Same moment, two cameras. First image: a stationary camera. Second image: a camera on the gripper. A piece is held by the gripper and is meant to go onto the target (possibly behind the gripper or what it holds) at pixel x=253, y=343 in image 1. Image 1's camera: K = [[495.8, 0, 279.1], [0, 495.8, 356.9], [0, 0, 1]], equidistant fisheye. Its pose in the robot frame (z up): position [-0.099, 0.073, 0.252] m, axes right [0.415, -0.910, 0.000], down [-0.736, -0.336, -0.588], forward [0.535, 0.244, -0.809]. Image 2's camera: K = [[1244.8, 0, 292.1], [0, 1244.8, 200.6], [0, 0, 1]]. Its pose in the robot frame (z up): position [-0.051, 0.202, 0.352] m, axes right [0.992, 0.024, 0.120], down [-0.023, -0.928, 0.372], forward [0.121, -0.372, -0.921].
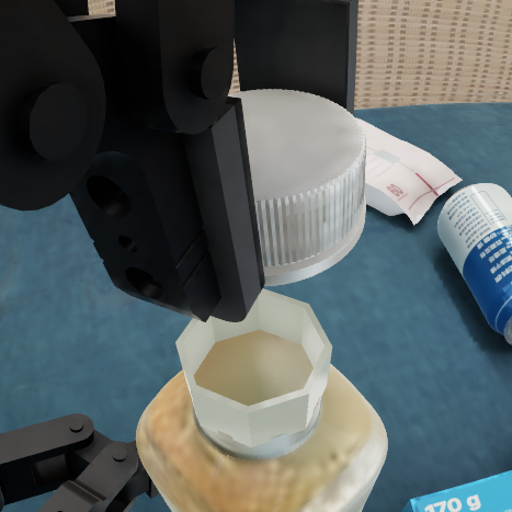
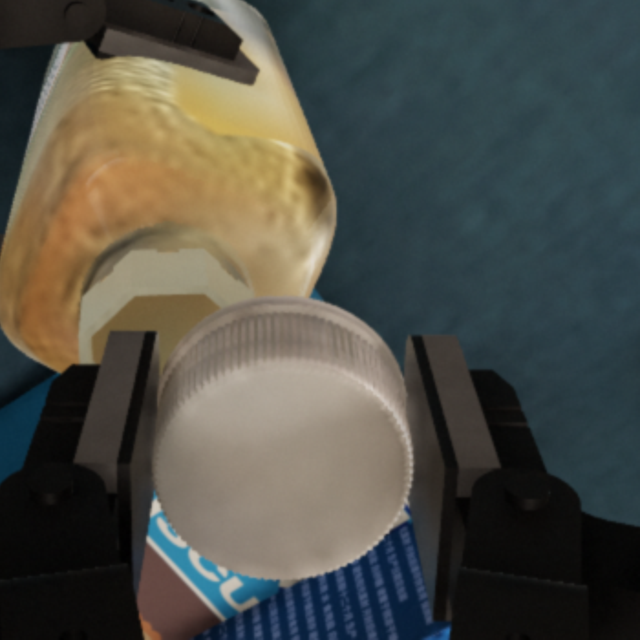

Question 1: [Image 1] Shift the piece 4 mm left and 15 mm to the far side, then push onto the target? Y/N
No. That move goes the wrong way. Tilt the piece's tail end 3.4° right and 4.3° to the far side, pivoting on its leading end. Move the piece 4 mm left and 15 mm to the near side. Then push it straight on.
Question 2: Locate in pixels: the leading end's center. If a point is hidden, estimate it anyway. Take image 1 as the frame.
(267, 213)
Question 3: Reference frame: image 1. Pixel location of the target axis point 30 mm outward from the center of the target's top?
(245, 223)
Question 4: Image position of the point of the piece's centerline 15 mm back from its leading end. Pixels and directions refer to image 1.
(260, 148)
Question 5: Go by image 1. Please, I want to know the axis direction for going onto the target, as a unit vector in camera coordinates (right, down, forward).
[0.00, 0.59, 0.81]
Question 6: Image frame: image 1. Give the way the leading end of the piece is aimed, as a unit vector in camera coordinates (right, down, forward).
[0.06, 0.52, 0.85]
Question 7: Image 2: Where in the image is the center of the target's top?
(172, 367)
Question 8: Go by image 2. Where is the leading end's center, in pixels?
(281, 407)
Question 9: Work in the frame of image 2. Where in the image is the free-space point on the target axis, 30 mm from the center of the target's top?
(178, 474)
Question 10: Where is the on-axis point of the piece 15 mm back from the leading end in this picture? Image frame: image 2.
(283, 464)
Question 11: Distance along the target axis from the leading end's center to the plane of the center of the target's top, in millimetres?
20 mm
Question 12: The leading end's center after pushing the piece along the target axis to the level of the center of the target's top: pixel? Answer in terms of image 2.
(267, 342)
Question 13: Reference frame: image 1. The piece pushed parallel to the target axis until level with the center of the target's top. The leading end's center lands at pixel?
(268, 286)
